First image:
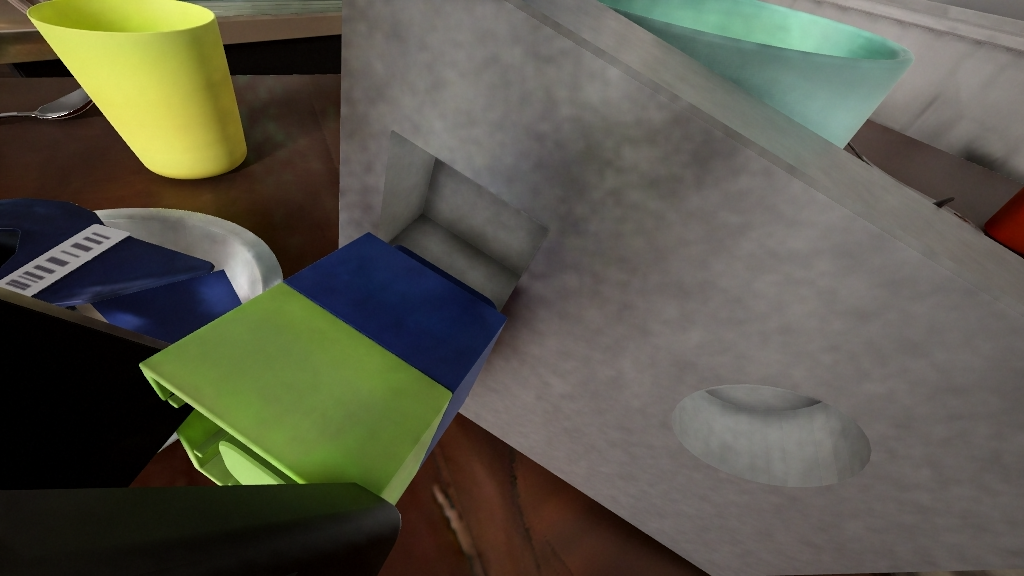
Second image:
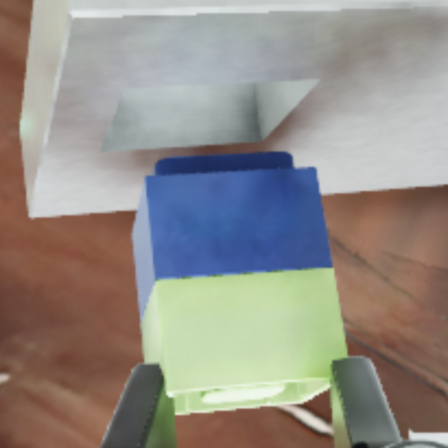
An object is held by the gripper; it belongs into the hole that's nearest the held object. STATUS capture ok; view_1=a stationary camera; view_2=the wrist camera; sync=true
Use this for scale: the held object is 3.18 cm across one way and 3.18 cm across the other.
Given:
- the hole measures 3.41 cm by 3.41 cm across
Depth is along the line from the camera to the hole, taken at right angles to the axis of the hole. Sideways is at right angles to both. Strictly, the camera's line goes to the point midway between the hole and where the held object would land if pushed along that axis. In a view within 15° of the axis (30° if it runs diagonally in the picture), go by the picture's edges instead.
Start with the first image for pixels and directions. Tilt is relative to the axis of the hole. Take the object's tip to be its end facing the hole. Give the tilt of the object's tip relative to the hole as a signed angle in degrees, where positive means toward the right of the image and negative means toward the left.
+4°

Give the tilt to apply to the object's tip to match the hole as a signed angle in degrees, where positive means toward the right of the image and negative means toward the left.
-4°

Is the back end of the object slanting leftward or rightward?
It slants leftward.

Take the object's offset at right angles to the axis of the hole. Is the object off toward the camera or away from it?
away

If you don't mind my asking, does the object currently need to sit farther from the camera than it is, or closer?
closer

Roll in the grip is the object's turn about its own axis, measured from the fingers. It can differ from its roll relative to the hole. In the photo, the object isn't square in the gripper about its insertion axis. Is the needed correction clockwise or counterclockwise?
Counterclockwise

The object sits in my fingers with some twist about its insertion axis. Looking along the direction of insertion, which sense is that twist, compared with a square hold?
Clockwise

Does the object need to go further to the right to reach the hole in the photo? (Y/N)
N

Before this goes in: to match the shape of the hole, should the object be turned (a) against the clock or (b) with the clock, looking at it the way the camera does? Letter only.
b

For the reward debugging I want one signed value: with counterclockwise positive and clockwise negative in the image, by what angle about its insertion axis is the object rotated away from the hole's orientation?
4°

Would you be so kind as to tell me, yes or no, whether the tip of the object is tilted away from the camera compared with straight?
Yes

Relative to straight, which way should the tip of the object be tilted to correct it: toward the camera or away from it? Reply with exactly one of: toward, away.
toward
